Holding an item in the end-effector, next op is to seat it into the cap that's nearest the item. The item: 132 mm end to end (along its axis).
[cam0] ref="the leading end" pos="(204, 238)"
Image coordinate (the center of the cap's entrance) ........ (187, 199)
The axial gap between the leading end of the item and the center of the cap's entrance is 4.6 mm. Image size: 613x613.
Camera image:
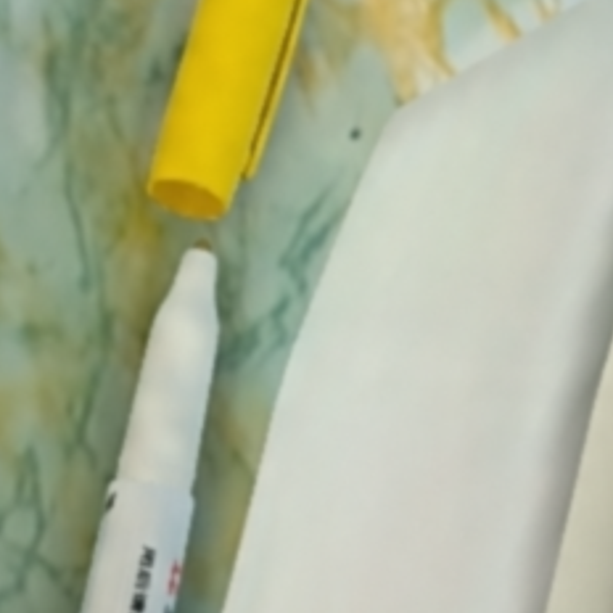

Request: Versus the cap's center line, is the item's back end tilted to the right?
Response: Yes

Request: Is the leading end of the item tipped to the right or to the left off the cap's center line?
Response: Left
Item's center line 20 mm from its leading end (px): (173, 389)

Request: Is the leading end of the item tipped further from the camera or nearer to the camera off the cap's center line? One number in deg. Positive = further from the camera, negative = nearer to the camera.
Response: 0.6

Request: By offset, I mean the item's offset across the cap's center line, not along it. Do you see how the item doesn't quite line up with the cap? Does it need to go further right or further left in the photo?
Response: It needs to go further left.

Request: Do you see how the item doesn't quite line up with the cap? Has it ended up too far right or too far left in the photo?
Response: It's ended up too far right.
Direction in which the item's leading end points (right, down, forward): [0.19, -0.93, 0.32]
